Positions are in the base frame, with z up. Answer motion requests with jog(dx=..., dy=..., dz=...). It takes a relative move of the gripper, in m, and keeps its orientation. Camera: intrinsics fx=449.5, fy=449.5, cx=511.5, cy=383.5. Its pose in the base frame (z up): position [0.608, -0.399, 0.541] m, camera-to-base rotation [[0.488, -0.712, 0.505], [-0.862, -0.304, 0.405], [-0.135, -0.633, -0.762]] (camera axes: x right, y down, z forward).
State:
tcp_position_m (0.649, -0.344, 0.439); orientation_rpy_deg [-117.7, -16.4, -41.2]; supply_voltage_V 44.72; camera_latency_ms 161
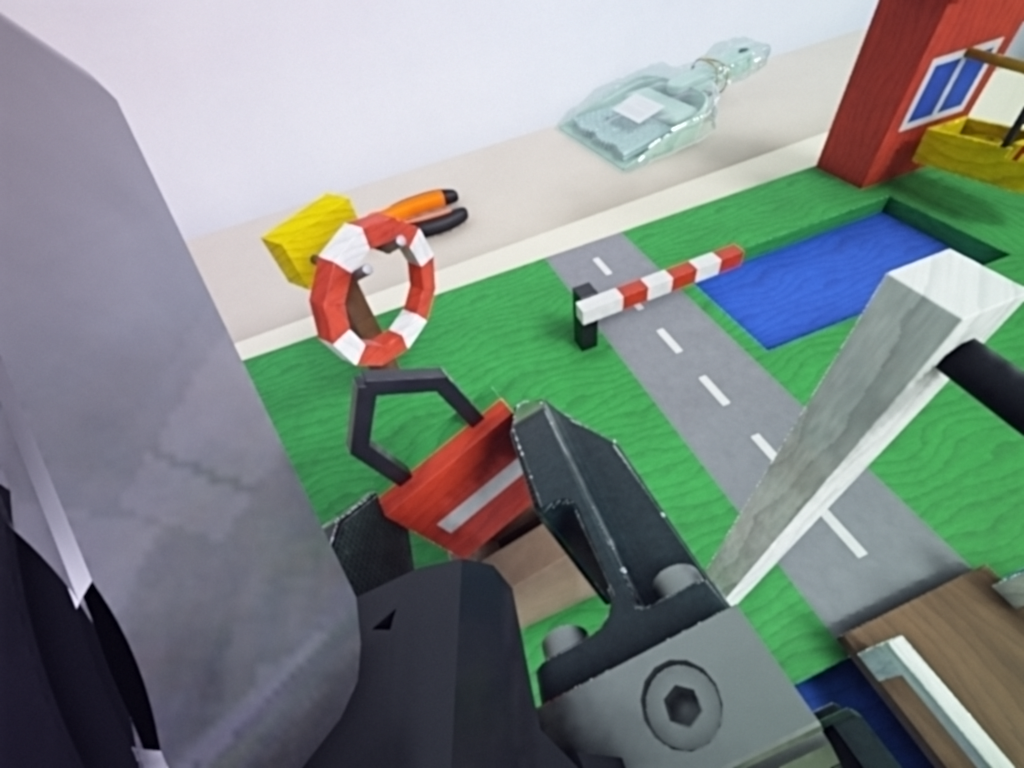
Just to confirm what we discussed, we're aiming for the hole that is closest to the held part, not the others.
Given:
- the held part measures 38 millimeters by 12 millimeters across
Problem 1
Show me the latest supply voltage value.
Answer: 44.72 V

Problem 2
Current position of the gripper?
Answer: (0.649, -0.344, 0.439)

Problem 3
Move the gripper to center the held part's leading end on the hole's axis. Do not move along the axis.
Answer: jog(dx=0.000, dy=0.001, dz=0.000)

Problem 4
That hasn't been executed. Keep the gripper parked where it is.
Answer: jog(dx=0.000, dy=0.000, dz=0.000)
